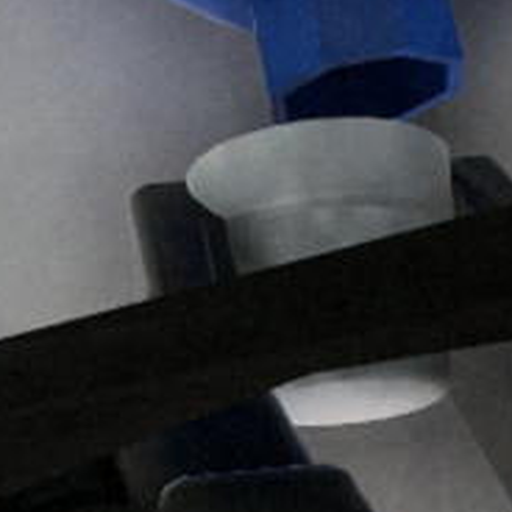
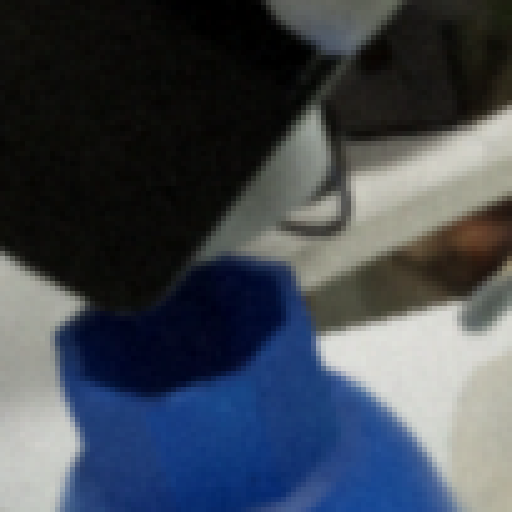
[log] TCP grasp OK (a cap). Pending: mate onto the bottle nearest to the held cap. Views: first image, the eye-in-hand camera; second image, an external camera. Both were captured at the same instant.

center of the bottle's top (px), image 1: (365, 93)
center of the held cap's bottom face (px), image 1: (315, 164)
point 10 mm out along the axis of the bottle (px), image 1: (386, 187)
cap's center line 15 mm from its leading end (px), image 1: (336, 313)
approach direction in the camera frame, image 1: [-0.11, -0.92, 0.38]
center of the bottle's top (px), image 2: (180, 324)
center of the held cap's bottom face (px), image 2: (166, 199)
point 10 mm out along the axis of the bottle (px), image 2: (145, 210)
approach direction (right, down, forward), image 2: [0.14, 0.85, 0.51]
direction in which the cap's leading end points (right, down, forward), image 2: [0.15, 0.87, 0.47]
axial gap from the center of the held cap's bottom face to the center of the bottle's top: 6.9 mm
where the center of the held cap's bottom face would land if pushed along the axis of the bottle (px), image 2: (189, 276)
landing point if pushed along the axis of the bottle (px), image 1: (301, 99)

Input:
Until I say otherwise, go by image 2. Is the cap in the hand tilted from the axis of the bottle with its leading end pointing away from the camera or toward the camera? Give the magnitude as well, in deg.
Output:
3° toward

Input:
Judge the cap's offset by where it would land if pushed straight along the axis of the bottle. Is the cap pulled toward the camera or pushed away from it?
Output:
pushed
